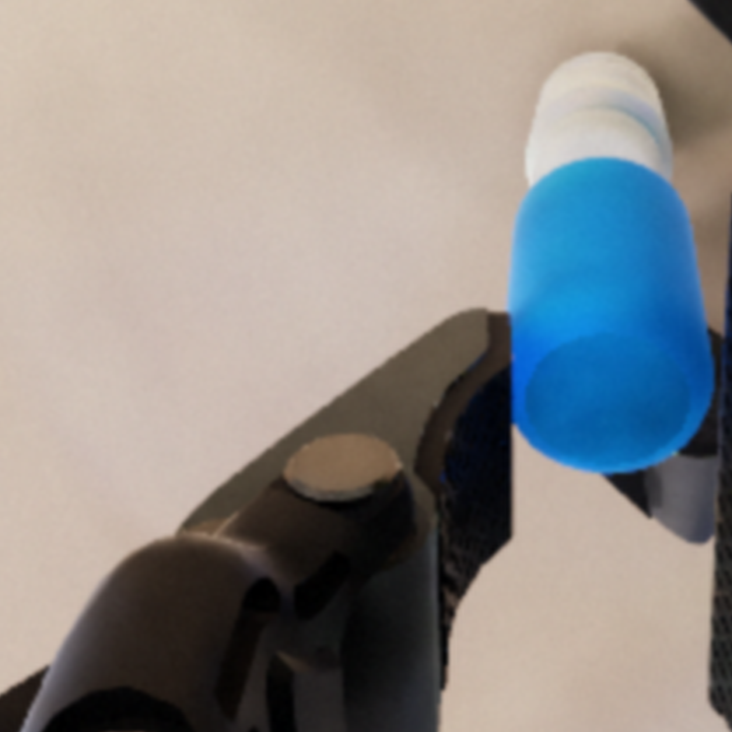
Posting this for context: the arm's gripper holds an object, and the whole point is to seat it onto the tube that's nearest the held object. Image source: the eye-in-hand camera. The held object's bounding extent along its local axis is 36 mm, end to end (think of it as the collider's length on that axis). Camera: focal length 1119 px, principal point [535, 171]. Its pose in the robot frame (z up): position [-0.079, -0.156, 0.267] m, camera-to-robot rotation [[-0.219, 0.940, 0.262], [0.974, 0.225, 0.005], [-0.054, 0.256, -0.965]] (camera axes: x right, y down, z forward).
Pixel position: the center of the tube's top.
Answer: [599, 189]
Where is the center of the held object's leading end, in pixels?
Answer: [601, 235]
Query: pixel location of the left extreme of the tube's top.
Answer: [531, 189]
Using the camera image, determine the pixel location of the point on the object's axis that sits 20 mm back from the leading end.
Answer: [604, 317]
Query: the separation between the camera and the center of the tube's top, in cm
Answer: 18.0 cm
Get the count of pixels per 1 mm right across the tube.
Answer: 6.2
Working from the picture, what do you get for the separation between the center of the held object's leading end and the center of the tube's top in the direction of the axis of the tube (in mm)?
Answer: 25.4 mm
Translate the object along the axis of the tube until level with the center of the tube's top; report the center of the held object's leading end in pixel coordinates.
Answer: [601, 185]
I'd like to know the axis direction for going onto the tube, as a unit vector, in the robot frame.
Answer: [0.00, 0.00, -1.00]
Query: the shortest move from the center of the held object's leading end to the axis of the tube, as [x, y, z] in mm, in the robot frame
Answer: [0.6, -0.2, 0.0]
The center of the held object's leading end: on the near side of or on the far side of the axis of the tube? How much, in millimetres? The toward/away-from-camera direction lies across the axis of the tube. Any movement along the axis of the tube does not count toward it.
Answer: near side, 0.6 mm
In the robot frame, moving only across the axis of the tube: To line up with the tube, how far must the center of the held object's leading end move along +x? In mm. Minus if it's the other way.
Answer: +0.6
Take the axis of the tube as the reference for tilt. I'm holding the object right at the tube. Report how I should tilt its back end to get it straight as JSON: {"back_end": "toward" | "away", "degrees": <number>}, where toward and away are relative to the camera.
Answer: {"back_end": "toward", "degrees": 12}
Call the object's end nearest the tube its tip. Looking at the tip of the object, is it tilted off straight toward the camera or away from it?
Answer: Toward
